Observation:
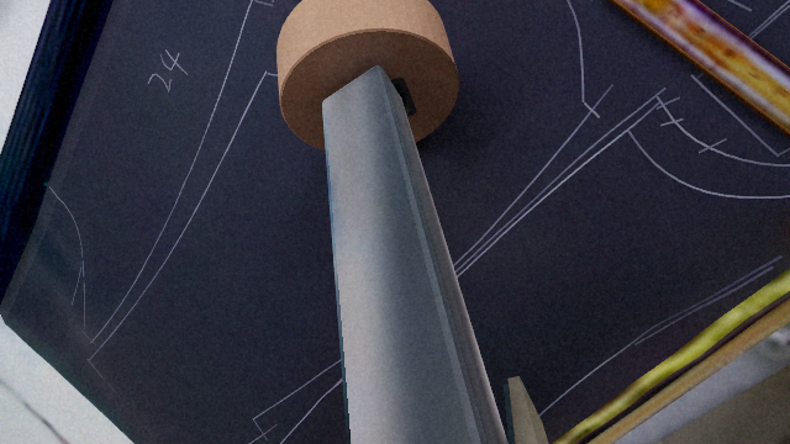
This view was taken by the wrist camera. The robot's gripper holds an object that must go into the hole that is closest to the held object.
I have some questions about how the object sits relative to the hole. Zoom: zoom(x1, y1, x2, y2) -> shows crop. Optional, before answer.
zoom(130, 0, 570, 440)
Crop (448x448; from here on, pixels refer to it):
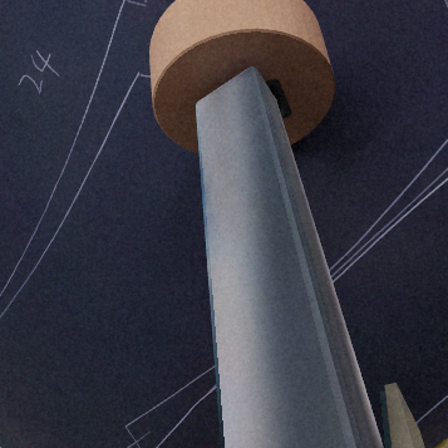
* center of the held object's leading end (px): (236, 100)
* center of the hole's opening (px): (247, 112)
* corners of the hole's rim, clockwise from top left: (204, 109), (272, 83), (285, 114), (227, 135)
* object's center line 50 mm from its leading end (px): (248, 161)
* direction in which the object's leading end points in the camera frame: [-0.18, -0.83, 0.53]
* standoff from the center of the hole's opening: 11.7 mm
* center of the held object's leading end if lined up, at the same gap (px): (249, 126)
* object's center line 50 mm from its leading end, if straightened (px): (248, 176)
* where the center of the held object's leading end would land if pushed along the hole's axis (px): (233, 84)

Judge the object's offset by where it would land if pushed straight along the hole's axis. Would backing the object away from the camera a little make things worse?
No

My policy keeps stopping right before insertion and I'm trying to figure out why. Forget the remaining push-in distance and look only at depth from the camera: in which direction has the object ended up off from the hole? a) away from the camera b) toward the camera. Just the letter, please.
b

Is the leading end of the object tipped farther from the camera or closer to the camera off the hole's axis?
farther

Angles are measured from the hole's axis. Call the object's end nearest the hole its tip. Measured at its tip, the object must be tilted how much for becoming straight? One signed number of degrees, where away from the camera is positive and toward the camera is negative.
-14.6°

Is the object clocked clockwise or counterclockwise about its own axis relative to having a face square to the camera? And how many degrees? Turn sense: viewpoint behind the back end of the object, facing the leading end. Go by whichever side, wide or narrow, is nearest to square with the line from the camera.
counterclockwise, 24.6°

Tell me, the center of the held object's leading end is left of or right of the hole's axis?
left

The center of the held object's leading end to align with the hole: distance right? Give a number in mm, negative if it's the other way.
5.7

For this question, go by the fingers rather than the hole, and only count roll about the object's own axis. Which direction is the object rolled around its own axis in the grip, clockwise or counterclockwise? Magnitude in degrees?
clockwise, 1.5°

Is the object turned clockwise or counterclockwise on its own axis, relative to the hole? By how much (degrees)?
counterclockwise, 8.5°
